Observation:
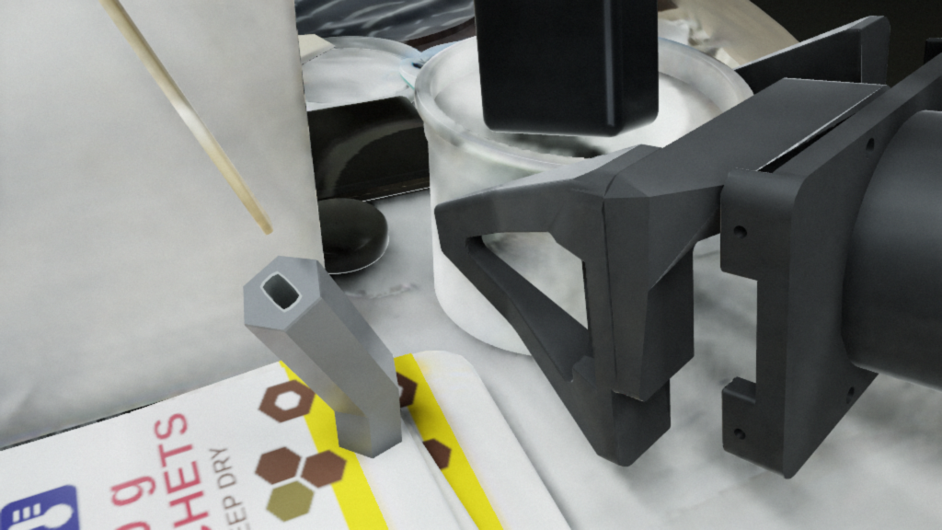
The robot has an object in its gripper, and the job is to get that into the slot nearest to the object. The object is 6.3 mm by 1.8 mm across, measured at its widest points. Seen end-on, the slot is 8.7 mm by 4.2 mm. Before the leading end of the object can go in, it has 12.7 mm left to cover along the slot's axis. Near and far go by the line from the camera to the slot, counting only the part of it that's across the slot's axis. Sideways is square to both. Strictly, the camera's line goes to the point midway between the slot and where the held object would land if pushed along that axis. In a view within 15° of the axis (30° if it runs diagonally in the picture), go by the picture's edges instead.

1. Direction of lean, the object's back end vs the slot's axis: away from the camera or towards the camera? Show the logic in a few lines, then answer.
Leading end at (267, 225)
30 mm back along its center line: (163, 78)
If it were straight, that would be at (165, 103)
The difference has a component of 27.3 px away from the camera
At about 3.69 px/mm, that's 27.3 / 3.69 = 7.4 mm
Its back end leans asin(7.4 / 30) = 14° that way, so its leading end points towards the camera
Final answer: away
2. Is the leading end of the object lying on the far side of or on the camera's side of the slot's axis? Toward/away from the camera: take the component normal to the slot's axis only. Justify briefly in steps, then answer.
Leading end at (267, 225), slot at (280, 291)
Gap along the axis ≈ 12.7 mm
Pushed straight in, it lands at (300, 265)
Its miss has a component of 7.3 px away from the camera
Scale that way ≈ 3.85 px/mm
Offset = 7.3 / 3.85 = 1.9 mm
Final answer: far side
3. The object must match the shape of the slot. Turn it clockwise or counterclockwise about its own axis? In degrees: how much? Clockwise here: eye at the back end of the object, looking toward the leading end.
15° counterclockwise
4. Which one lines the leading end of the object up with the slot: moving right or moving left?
left
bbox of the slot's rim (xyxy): [262, 274, 299, 309]
